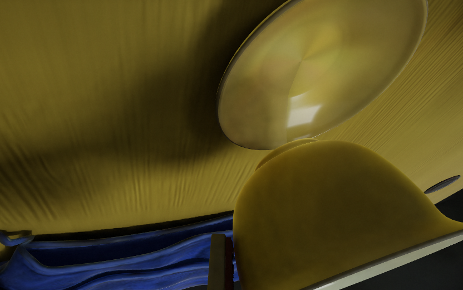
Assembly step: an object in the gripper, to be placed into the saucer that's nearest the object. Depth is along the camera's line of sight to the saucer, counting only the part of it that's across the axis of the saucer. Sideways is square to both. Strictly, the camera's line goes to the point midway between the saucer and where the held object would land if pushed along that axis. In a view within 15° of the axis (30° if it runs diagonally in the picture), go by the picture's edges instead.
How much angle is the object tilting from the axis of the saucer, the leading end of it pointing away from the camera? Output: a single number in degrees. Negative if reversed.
1
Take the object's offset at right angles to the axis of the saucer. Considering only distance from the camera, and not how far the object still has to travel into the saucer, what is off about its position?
It is too far from the camera
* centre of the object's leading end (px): (287, 161)
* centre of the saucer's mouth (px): (317, 85)
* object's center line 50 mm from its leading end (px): (341, 268)
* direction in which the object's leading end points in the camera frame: [-0.31, -0.84, 0.45]
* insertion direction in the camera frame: [-0.32, -0.84, 0.44]
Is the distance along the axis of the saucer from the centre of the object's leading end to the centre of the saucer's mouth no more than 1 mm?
no
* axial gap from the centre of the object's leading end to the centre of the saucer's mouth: 24 mm
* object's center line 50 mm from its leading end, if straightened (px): (341, 268)
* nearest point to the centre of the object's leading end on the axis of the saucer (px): (343, 126)
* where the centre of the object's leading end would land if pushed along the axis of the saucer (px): (267, 121)
